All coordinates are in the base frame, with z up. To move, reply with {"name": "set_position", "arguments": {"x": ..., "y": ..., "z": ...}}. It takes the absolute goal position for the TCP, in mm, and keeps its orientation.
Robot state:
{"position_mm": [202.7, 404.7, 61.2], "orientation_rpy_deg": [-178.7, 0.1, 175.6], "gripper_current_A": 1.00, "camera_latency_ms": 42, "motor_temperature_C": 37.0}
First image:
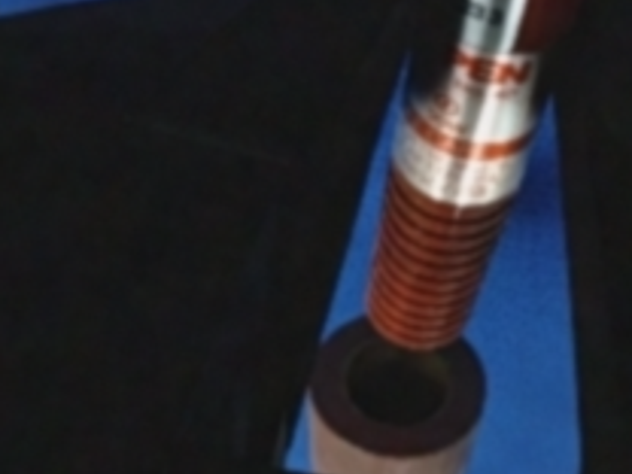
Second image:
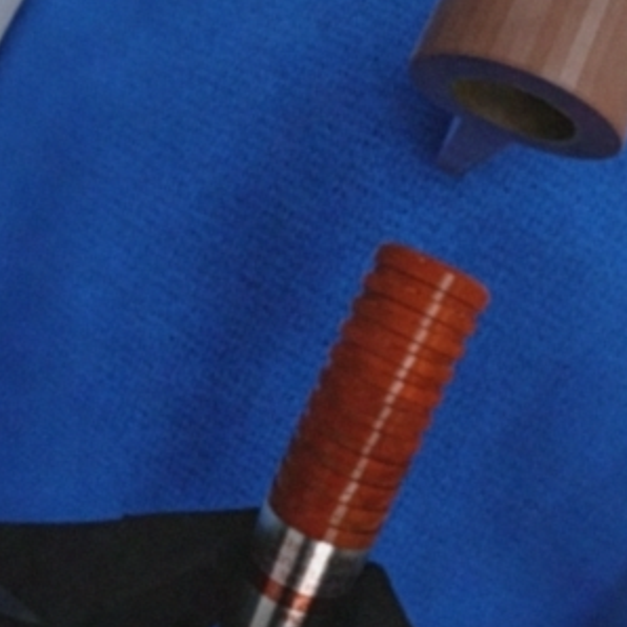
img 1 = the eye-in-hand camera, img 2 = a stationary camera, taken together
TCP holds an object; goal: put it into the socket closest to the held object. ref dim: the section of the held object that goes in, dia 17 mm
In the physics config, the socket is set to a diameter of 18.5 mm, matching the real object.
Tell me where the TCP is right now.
[202.7, 404.7, 61.2]
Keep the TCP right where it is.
{"name": "set_position", "arguments": {"x": 202.7, "y": 404.7, "z": 61.2}}
